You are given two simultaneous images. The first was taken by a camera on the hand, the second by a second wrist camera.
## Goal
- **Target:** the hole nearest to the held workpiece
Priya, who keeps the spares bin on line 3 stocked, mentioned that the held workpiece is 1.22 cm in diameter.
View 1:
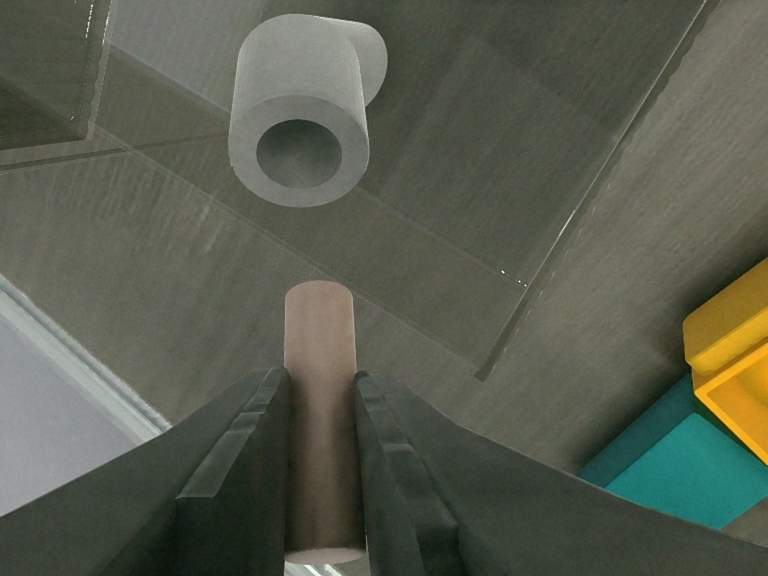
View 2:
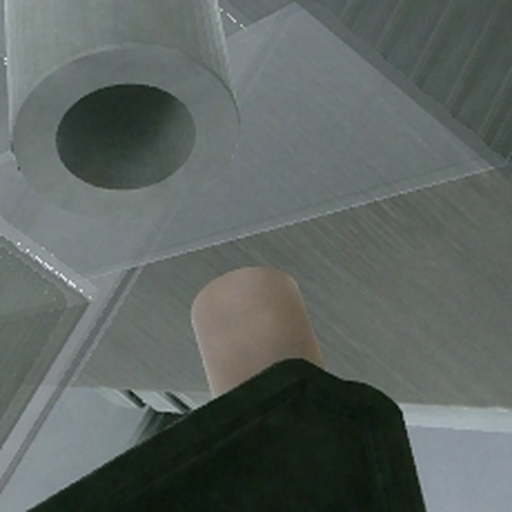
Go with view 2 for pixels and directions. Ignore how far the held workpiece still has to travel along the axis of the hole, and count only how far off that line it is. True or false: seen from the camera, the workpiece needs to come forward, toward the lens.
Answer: True
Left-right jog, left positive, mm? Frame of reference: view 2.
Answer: 10.7 mm
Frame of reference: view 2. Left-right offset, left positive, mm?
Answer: -10.7 mm
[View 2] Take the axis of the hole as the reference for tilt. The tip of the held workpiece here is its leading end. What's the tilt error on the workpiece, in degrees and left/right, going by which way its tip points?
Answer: 6° left
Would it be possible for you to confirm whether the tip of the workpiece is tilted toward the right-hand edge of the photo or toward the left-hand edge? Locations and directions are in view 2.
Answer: It is tilted toward the left-hand edge.
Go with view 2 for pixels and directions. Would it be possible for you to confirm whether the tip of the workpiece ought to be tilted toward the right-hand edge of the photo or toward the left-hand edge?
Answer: It ought to be tilted toward the right-hand edge.
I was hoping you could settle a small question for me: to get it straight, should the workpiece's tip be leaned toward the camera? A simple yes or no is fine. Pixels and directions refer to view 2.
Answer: No
